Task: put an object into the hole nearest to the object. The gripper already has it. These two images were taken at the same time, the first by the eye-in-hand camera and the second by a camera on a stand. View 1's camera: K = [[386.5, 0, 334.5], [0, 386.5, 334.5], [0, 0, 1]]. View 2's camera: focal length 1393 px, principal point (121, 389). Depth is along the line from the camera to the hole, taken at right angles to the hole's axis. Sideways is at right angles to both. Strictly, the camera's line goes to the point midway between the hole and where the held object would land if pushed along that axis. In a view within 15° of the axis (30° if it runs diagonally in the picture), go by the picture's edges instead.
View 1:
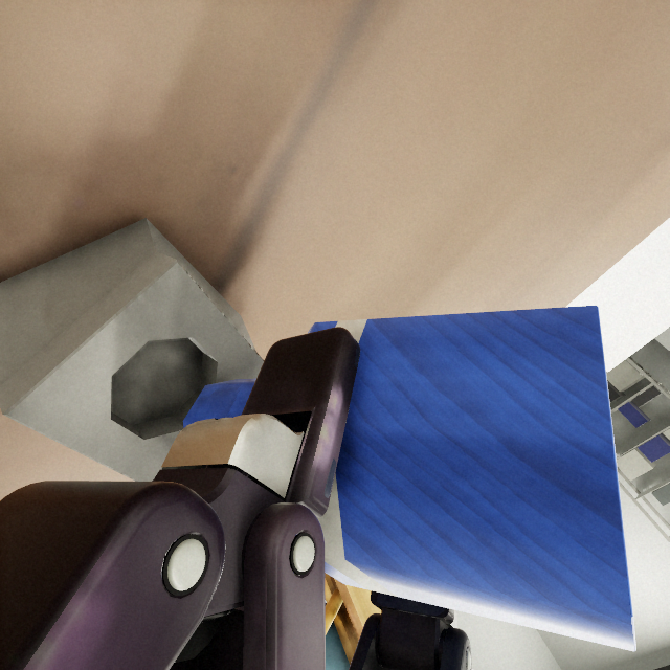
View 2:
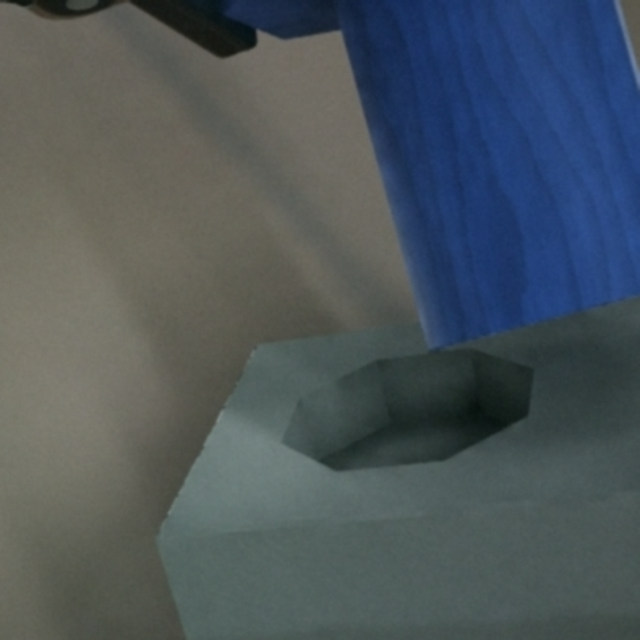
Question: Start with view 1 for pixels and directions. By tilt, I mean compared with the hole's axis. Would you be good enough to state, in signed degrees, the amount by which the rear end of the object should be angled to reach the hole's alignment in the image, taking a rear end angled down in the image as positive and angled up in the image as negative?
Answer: +22.1°
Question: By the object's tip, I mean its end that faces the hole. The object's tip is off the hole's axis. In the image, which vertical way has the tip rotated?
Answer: Down
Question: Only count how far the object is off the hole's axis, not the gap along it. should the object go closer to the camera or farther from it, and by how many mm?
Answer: closer to the camera, 23 mm
